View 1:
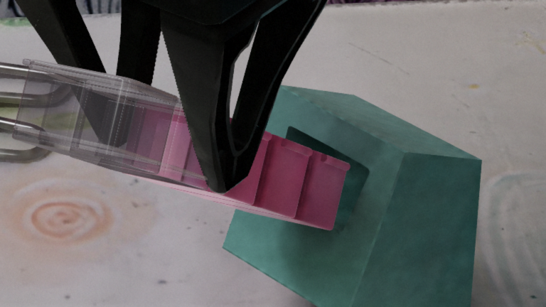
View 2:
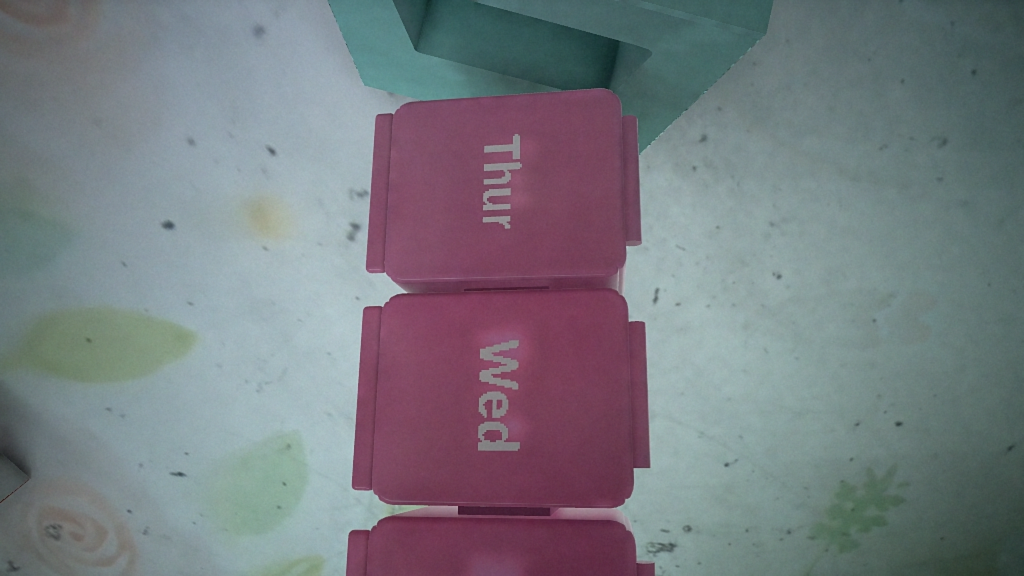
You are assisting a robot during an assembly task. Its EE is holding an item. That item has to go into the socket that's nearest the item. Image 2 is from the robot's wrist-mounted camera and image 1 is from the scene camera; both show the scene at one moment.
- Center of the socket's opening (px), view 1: x=317, y=179
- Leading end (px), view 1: x=298, y=188
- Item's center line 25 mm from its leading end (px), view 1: x=265, y=176
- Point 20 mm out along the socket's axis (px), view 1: x=277, y=175
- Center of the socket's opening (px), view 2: x=514, y=48
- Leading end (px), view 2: x=514, y=129
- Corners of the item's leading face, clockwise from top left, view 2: x=393, y=100, x=618, y=83, x=617, y=154, x=433, y=165
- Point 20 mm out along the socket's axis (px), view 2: x=484, y=171
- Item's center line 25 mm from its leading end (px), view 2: x=513, y=281
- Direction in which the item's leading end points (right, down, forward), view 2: [0.01, -0.97, 0.25]
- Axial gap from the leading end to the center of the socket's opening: 11.6 mm
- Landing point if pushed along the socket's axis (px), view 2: x=531, y=60
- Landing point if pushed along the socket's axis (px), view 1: x=321, y=190
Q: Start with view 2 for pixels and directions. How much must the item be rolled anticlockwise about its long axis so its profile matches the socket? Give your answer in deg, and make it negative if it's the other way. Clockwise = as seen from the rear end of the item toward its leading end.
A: -14
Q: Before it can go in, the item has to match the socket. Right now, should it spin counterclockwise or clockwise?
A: clockwise
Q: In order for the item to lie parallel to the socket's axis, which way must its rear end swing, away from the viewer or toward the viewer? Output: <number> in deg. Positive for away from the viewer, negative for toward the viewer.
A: 12
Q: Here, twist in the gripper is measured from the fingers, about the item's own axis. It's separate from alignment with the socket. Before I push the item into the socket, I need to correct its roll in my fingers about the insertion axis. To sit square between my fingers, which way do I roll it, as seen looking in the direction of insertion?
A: Clockwise
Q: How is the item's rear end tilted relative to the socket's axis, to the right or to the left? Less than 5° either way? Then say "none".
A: Right
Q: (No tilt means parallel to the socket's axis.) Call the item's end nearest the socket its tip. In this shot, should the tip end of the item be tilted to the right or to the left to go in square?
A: It should be tilted to the right.
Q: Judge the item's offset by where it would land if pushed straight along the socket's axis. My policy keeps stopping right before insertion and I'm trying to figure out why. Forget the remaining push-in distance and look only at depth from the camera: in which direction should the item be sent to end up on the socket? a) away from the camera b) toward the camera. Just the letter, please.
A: b
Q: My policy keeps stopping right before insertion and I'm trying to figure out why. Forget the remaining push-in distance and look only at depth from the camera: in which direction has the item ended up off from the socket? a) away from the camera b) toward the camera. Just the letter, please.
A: a
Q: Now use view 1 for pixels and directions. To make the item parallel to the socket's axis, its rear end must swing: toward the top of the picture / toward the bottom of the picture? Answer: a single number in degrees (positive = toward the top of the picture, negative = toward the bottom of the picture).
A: -7
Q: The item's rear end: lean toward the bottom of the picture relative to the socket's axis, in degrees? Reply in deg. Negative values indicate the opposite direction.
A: -7
